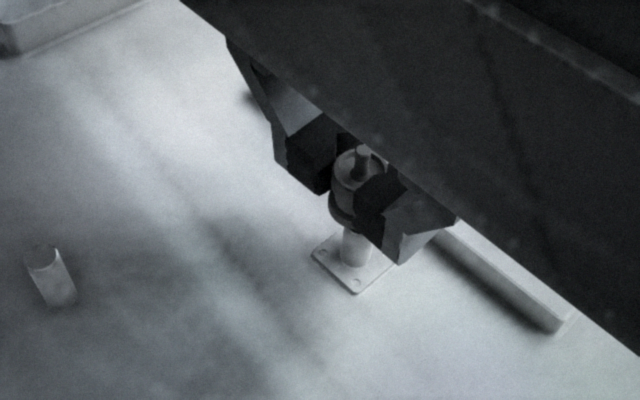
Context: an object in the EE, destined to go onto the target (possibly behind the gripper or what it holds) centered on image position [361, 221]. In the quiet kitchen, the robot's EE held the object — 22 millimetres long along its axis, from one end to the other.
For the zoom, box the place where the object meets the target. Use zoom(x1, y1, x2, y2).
zoom(290, 120, 430, 260)
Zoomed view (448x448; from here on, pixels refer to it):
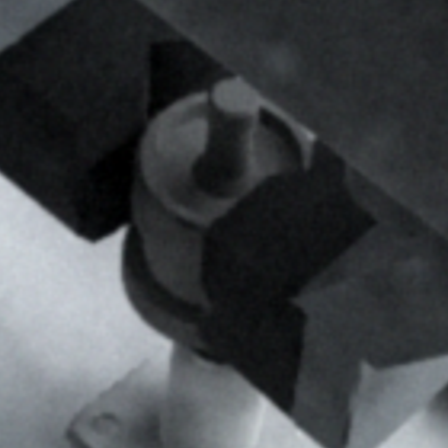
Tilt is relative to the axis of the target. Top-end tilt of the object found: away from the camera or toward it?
The top end is tilted 2.9° toward the camera.
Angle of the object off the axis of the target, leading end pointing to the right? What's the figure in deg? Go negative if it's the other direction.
1.7
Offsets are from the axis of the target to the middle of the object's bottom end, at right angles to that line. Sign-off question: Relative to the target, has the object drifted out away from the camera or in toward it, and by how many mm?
Out away from the camera, 3.7 mm
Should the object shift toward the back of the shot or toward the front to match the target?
Toward the front
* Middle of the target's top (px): (228, 325)
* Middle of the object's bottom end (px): (214, 275)
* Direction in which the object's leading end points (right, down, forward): [-0.02, 0.57, 0.82]
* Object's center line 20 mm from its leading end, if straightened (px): (242, 106)
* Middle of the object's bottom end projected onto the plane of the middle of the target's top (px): (212, 284)
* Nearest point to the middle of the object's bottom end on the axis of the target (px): (230, 315)
